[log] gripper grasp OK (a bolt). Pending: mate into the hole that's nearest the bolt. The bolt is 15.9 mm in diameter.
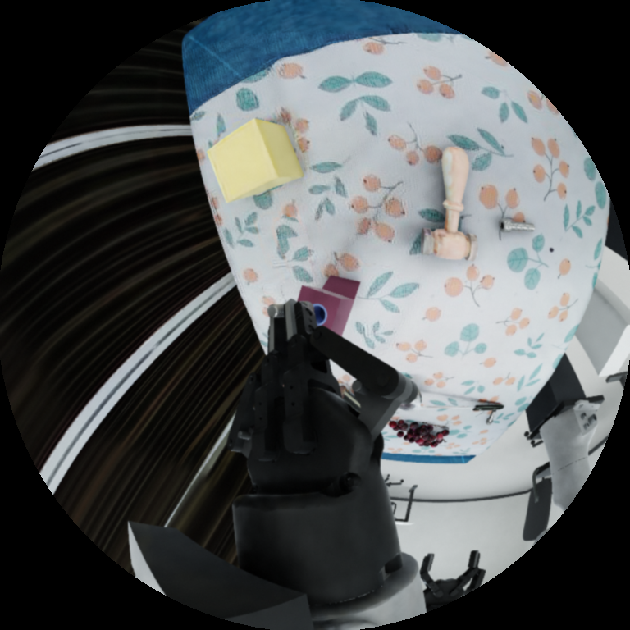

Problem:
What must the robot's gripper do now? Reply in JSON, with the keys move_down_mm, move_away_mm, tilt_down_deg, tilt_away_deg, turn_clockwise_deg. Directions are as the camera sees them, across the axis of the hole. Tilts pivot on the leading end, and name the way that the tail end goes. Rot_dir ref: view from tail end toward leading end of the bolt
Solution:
{"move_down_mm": 5.1, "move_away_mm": -2.1, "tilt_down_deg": 1, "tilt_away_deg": -5, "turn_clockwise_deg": 0}

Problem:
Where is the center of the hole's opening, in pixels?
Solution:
(316, 314)

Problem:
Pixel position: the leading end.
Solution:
(307, 310)

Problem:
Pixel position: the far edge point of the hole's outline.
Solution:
(308, 315)

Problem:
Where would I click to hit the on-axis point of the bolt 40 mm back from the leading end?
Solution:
(279, 310)

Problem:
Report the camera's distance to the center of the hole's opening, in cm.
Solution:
20.9 cm

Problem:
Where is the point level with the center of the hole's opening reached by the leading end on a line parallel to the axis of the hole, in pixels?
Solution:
(314, 309)

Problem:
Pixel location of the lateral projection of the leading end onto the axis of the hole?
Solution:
(309, 315)
